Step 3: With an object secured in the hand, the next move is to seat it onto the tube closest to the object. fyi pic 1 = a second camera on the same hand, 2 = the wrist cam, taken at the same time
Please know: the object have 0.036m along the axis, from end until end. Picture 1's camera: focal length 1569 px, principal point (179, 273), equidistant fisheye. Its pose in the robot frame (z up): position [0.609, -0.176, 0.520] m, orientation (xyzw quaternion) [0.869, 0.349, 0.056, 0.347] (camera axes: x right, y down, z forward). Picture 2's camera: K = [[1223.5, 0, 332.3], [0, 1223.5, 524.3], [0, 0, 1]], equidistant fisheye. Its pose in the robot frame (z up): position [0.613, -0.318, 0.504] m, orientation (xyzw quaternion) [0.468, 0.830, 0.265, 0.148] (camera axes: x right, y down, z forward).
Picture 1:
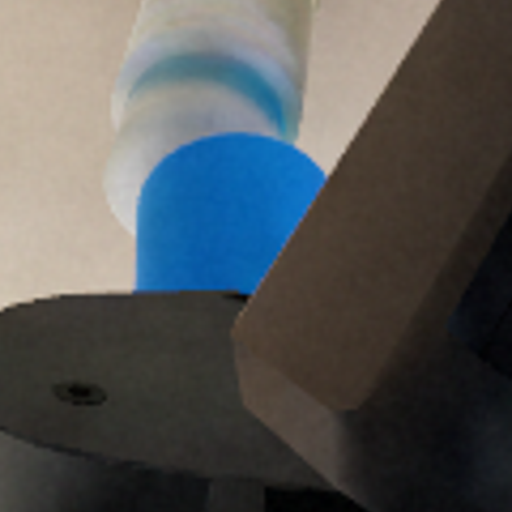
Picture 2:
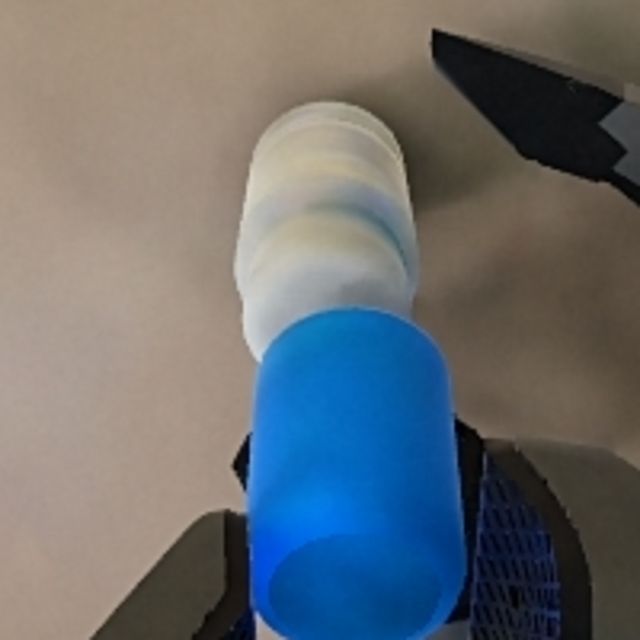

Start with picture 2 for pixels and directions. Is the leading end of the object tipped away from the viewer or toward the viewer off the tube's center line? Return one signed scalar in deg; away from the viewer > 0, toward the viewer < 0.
-8

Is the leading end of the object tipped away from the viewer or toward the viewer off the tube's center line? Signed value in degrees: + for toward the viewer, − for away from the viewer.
8

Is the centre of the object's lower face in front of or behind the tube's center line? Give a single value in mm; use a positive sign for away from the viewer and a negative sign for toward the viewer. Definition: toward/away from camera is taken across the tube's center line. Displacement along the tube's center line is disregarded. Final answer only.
6.5

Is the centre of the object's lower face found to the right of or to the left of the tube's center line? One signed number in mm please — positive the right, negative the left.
3.0

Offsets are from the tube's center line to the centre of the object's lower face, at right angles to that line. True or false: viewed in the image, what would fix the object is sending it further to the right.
False
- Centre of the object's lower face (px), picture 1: (236, 210)
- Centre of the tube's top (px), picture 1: (186, 194)
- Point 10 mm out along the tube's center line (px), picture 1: (175, 243)
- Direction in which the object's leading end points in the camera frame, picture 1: [0.00, -0.67, 0.74]
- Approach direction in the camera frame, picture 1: [0.15, -0.64, 0.75]
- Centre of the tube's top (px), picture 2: (327, 323)
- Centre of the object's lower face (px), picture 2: (352, 386)
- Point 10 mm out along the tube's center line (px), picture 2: (327, 359)
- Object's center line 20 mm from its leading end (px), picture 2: (353, 492)
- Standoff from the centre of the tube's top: 5.0 mm
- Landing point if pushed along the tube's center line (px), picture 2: (351, 367)
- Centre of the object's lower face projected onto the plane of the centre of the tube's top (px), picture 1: (240, 186)
